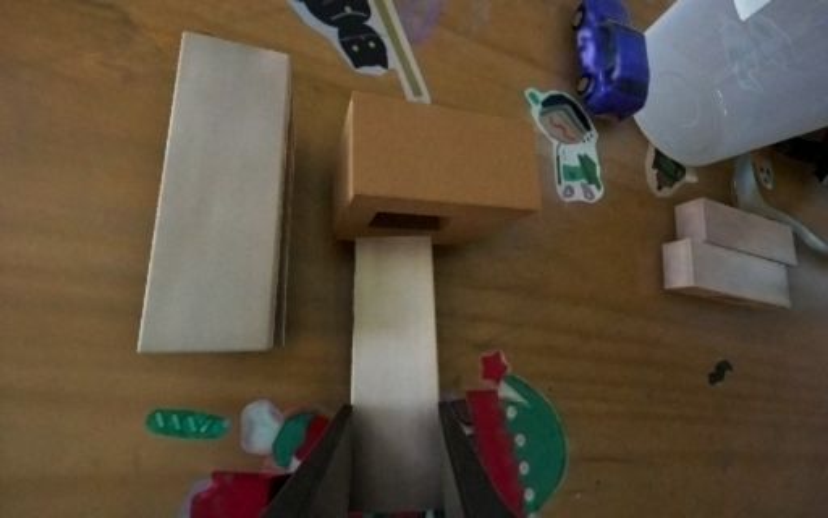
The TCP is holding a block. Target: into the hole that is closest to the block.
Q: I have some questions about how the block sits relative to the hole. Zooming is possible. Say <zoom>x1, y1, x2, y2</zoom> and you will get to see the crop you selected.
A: <zoom>230, 118, 630, 518</zoom>
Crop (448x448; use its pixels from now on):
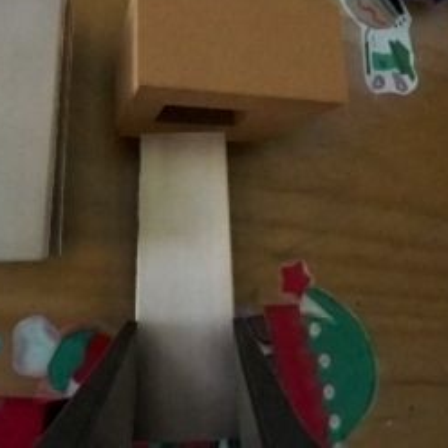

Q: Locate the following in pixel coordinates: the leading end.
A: [183, 141]

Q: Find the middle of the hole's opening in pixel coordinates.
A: [203, 116]

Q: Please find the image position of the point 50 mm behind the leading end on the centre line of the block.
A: [185, 318]

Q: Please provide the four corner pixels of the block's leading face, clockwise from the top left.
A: [140, 132], [225, 130], [222, 148], [146, 150]

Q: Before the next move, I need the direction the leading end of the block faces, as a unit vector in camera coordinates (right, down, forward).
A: [-0.03, -0.94, 0.34]

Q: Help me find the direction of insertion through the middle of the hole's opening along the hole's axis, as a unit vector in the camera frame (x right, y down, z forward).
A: [-0.03, -0.98, 0.19]

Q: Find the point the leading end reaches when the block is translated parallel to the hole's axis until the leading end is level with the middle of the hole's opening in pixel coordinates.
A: [183, 125]

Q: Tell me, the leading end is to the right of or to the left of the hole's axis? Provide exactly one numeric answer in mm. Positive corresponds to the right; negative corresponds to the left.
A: -6

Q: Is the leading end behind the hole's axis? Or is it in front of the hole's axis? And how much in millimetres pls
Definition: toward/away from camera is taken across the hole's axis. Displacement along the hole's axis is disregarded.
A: Behind, 9 mm

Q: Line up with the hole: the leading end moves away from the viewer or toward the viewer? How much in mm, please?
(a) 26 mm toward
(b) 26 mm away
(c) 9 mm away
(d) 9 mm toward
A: d

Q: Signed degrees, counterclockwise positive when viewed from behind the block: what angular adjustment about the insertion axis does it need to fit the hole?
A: -17

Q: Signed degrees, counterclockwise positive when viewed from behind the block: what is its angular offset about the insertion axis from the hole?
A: +17

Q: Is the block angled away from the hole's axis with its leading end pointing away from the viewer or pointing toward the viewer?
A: Away
